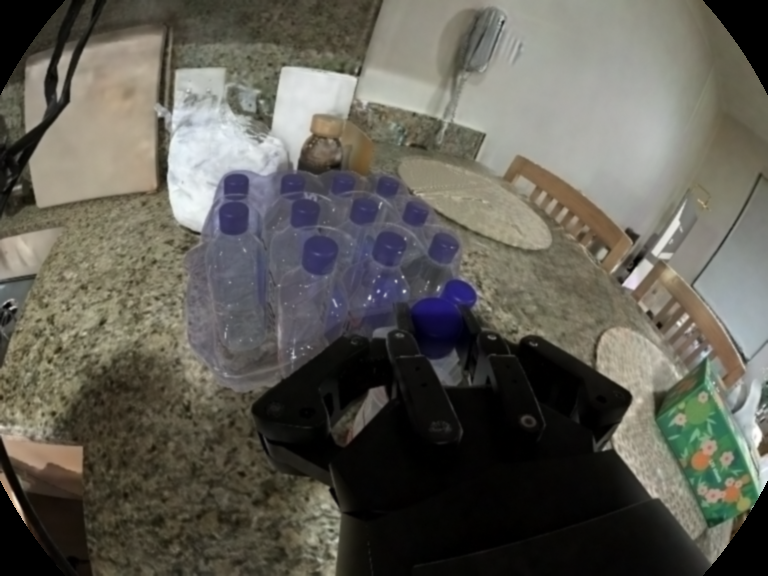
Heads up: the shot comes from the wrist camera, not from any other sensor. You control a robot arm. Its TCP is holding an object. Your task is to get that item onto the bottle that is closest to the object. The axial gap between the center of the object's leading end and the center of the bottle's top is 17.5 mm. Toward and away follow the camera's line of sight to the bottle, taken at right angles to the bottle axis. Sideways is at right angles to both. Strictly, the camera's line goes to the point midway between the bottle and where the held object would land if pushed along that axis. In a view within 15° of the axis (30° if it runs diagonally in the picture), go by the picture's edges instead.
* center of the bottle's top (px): (445, 370)
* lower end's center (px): (430, 338)
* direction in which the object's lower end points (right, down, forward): [-0.05, 0.71, 0.71]
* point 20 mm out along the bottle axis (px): (460, 352)
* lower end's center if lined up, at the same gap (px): (458, 354)
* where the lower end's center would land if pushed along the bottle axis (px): (419, 355)
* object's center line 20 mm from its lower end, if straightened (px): (445, 314)
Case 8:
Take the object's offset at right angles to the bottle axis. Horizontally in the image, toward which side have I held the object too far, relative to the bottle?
The left.
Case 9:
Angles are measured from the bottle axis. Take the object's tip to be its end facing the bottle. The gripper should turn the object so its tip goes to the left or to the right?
So the tip goes to the left.
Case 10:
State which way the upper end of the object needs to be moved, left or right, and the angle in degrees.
Right, 9 degrees
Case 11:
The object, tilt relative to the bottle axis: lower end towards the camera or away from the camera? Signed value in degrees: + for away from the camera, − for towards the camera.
10
